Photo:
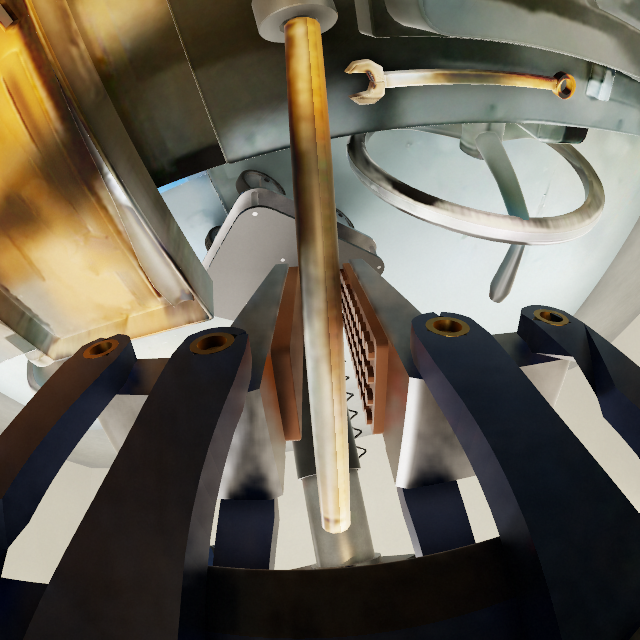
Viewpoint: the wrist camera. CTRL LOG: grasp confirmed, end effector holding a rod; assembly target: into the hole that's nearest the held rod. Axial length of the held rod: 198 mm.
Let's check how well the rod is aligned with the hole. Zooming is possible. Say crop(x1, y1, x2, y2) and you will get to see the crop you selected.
crop(220, 0, 360, 140)
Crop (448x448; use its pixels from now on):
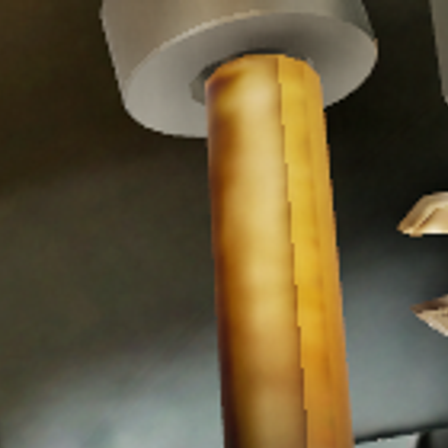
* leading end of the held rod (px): [262, 88]
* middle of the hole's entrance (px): [251, 79]
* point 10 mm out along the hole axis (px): [271, 144]
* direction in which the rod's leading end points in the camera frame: [-0.07, -0.97, -0.22]
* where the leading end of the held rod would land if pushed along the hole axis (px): [254, 61]
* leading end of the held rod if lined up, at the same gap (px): [259, 105]

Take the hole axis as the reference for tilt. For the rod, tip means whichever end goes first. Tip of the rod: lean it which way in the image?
Left

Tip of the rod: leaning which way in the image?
Right

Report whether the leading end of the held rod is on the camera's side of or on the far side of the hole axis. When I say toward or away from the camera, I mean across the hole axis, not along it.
camera's side

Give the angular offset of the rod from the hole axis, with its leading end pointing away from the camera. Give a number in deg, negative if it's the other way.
+10.9
